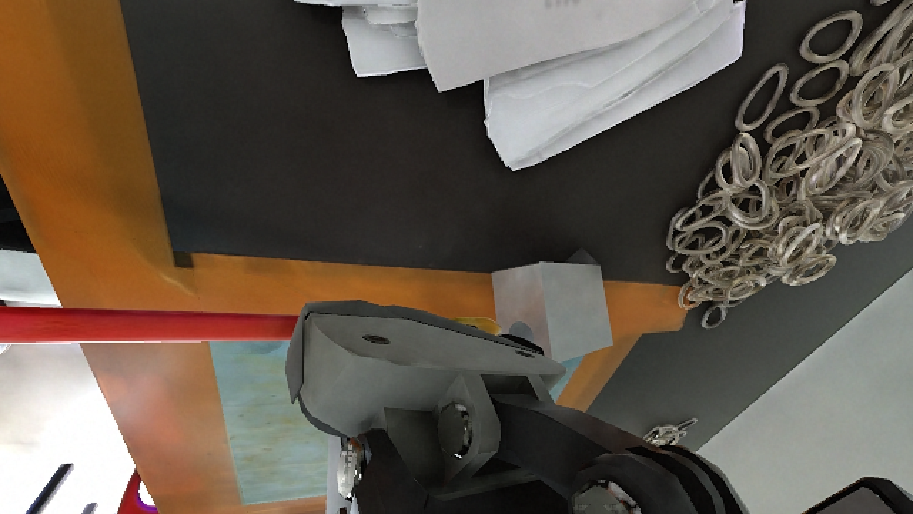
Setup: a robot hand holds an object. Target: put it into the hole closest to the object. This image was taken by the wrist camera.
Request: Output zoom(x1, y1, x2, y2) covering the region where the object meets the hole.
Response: zoom(440, 250, 590, 400)
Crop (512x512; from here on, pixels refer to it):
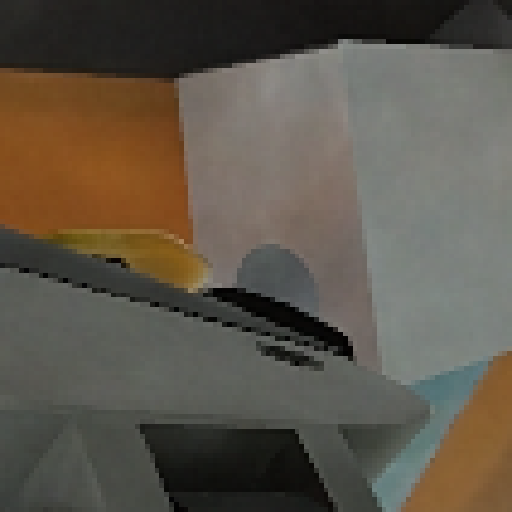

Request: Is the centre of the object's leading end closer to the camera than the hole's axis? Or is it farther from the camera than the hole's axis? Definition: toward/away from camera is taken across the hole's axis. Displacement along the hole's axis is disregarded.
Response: farther

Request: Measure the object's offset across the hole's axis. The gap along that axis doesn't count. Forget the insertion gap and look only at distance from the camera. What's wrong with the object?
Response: Too far from the camera.

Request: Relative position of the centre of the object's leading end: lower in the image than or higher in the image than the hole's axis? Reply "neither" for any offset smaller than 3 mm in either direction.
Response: higher

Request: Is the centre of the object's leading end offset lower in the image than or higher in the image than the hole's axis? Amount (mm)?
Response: higher, 4.8 mm
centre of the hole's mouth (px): (275, 296)
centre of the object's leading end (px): (211, 269)
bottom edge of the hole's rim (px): (286, 350)
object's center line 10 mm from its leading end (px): (158, 268)
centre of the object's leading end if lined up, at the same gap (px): (235, 305)
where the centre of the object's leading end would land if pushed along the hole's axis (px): (251, 262)
